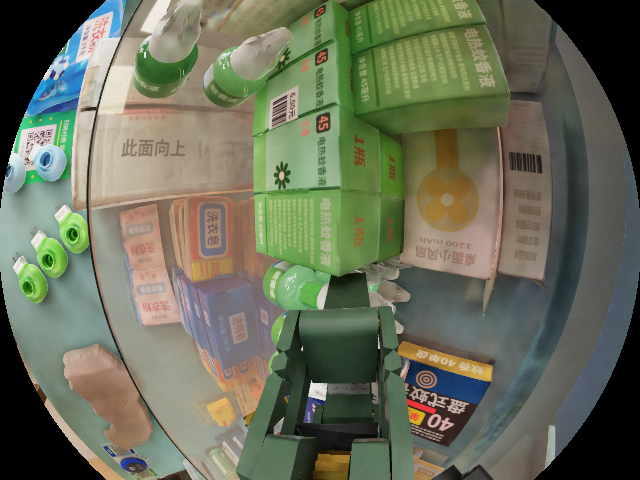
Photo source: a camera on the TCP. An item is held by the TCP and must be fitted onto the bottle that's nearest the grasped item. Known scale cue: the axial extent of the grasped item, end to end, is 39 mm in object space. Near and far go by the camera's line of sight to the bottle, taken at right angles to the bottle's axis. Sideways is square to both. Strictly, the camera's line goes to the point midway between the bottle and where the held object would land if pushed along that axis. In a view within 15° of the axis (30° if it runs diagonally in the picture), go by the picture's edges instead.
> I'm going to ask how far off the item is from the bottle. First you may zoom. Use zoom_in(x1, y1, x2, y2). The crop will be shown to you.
zoom_in(280, 240, 380, 340)
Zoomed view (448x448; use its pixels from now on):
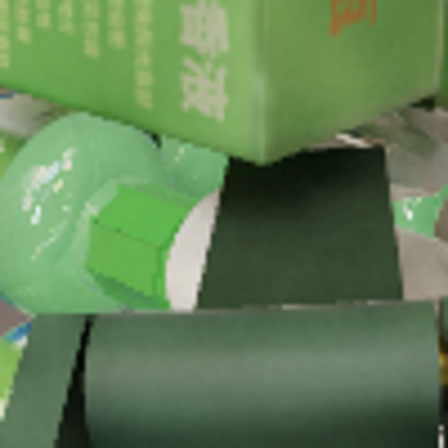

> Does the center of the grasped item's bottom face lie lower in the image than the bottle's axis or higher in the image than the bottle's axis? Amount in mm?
Higher, 3.9 mm

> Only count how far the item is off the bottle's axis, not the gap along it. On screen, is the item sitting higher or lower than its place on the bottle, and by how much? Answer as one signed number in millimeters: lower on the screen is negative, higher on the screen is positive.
+3.9 mm

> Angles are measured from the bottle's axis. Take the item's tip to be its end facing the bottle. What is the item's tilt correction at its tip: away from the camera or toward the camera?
The tip needs 8° toward the camera.

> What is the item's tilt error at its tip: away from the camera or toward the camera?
The tip is off by 8° away from the camera.

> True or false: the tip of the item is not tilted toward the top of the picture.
False

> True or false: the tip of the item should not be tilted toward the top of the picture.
True

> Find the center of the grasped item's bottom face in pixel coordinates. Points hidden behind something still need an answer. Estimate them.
(233, 255)

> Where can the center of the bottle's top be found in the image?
(195, 266)

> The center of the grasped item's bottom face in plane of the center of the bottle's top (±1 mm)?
No

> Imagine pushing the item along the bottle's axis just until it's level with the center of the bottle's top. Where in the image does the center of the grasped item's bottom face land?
(204, 244)

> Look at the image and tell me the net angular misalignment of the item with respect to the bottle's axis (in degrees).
12°
